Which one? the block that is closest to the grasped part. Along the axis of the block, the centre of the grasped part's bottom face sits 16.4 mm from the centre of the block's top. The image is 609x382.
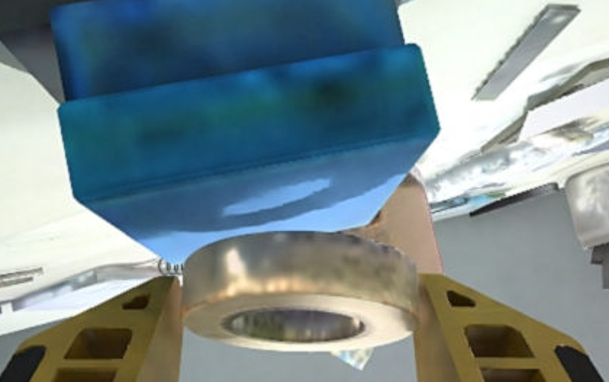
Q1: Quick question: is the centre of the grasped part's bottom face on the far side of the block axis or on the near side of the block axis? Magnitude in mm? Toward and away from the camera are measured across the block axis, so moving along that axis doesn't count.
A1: near side, 10 mm
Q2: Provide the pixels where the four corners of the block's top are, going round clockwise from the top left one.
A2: x=74, y=204, x=449, y=127, x=370, y=225, x=165, y=268
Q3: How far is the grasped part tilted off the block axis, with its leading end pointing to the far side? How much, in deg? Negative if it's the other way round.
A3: 13
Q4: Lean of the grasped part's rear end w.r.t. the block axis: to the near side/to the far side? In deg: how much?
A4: near side, 13 deg
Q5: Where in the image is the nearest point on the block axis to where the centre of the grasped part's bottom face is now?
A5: x=279, y=281
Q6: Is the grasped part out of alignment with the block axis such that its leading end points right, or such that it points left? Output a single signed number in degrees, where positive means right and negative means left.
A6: 13
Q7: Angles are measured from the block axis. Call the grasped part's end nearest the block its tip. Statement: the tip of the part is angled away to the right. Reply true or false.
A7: true
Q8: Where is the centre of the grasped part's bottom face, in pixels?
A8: x=300, y=273
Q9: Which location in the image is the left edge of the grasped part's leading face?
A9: x=186, y=273
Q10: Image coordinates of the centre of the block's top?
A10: x=266, y=217
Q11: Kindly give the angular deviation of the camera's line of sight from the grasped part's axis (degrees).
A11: 71 deg
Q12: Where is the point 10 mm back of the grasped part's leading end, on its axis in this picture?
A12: x=299, y=314
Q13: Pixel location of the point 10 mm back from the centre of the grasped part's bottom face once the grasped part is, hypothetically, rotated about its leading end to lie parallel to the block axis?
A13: x=309, y=315
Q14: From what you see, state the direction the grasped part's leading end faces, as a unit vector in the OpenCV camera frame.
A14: [0.03, -0.95, 0.31]
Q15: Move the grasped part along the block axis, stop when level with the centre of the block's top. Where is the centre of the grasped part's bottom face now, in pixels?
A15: x=285, y=205
